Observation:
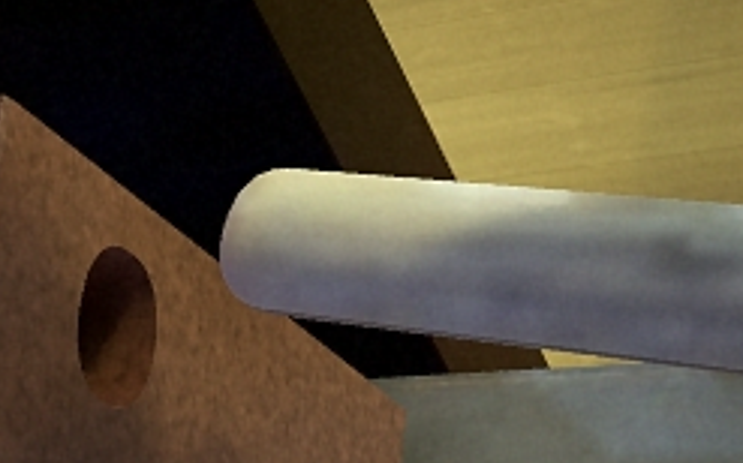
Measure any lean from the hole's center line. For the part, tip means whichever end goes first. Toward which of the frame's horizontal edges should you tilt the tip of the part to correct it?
Toward the bottom edge
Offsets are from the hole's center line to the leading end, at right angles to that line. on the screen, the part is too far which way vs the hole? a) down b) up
b
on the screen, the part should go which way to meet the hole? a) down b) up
a
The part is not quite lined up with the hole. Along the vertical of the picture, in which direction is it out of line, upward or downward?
Upward
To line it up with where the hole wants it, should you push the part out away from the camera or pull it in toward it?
Pull in
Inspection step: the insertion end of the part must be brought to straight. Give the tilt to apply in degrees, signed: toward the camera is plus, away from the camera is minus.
3.8°
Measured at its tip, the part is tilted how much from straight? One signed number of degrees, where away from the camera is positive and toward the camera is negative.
+3.8°
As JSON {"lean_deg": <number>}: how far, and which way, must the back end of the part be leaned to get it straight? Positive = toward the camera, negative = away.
{"lean_deg": -3.8}
